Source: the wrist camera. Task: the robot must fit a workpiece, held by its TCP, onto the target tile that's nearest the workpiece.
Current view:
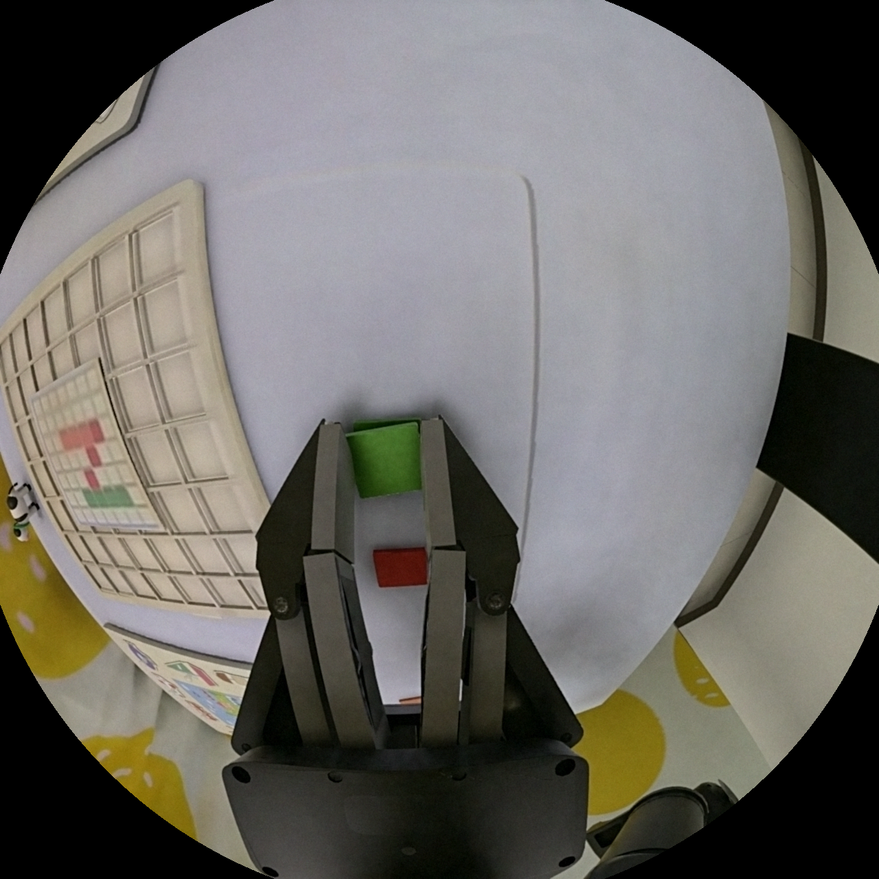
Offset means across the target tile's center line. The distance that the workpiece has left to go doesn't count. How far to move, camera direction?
2.0 mm away from the camera.
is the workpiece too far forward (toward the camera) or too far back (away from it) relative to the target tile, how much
too far forward, 2.0 mm
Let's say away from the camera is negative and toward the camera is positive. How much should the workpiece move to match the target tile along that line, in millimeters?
-2.0 mm
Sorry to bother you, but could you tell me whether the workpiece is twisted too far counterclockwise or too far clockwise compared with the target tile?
Counterclockwise
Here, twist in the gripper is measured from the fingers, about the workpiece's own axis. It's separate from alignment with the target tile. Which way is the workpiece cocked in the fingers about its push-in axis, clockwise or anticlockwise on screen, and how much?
anticlockwise, 8°
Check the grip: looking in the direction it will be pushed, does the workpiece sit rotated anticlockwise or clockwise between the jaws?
It sits rotated anticlockwise between the jaws.
